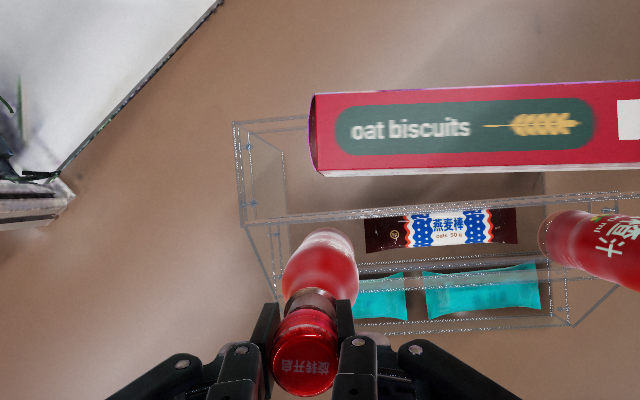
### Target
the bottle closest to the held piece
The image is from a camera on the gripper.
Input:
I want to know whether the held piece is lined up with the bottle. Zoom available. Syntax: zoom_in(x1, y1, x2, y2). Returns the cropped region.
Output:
zoom_in(260, 280, 360, 380)
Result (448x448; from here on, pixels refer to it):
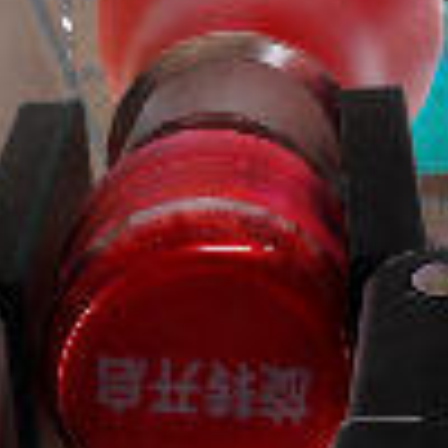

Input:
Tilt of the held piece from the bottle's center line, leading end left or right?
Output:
left

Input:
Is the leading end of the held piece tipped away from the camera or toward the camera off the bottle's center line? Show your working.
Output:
Leading end at (212, 266)
10 mm back along its center line: (208, 325)
If it were straight, that would be at (200, 316)
The difference has a component of 6.9 px away from the camera
At about 10.94 px/mm, that's 6.9 / 10.94 = 0.6 mm
Its back end leans asin(0.6 / 10) = 3° that way, so its leading end points toward the camera
Answer: toward

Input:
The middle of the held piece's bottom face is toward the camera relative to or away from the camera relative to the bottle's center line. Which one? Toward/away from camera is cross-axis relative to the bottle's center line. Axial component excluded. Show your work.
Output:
Leading end at (212, 266), bottle at (218, 229)
Gap along the axis ≈ 4.4 mm
Pushed straight on, it lands at (217, 246)
Its miss has a component of 16.8 px away from the camera
Scale that way ≈ 9.91 px/mm
Offset = 16.8 / 9.91 = 1.7 mm
Answer: away

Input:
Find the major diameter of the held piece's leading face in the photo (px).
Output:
293

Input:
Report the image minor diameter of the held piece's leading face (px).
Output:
275

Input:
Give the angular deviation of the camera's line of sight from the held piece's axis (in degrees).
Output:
29

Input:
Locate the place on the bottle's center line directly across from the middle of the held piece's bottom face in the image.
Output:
(213, 249)
